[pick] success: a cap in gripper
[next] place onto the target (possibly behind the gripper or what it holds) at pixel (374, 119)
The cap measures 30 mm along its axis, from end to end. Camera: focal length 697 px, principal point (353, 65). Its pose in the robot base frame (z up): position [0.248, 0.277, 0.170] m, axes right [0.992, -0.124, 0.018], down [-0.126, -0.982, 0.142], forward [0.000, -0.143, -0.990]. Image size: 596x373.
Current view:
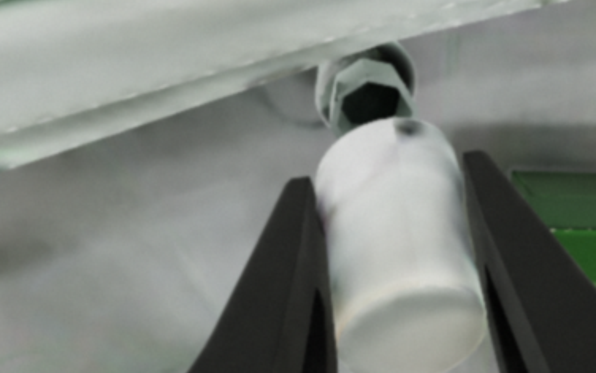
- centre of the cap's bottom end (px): (384, 171)
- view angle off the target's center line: 12.9 degrees
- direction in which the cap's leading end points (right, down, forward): [-0.07, -0.53, 0.84]
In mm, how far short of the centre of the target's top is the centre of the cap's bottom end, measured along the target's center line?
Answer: Can't tell exactly when looking along the axis: probably 18 to 33 mm. A look from the side would help.
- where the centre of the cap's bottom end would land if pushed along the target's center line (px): (375, 129)
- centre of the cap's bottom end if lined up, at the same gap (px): (383, 158)
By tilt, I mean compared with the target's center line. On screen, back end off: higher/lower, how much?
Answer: Lower, 24.0°
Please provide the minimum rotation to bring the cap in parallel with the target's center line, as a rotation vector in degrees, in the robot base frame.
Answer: [-24, 0, 0]
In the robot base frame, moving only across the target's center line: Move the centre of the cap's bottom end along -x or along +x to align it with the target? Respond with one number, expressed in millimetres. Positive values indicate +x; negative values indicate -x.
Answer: 0
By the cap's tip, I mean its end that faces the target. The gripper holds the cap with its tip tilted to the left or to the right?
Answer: The tip is tilted to the left.
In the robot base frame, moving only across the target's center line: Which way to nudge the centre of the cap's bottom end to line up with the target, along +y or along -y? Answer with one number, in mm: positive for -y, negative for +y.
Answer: -2
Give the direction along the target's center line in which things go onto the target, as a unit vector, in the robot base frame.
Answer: [0.00, 0.00, -1.00]
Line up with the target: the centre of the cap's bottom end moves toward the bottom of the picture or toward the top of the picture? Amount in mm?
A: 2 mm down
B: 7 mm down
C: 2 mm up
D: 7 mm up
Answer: C
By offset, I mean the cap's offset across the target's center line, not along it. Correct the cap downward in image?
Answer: No
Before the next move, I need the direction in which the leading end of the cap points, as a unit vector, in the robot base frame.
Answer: [0.00, 0.41, -0.91]
